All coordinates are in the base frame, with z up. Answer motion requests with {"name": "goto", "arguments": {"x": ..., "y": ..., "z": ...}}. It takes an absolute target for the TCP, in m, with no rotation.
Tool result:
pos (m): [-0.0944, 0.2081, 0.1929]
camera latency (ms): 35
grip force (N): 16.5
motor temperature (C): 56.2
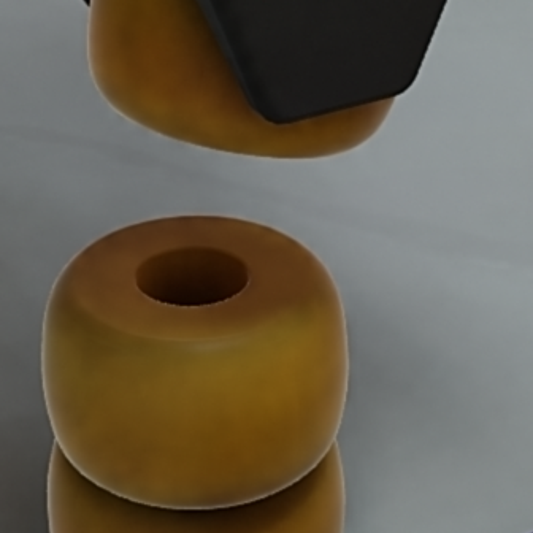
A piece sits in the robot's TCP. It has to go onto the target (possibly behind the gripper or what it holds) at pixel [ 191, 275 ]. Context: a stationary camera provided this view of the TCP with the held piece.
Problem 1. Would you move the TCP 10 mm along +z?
{"name": "goto", "arguments": {"x": -0.0944, "y": 0.2081, "z": 0.2029}}
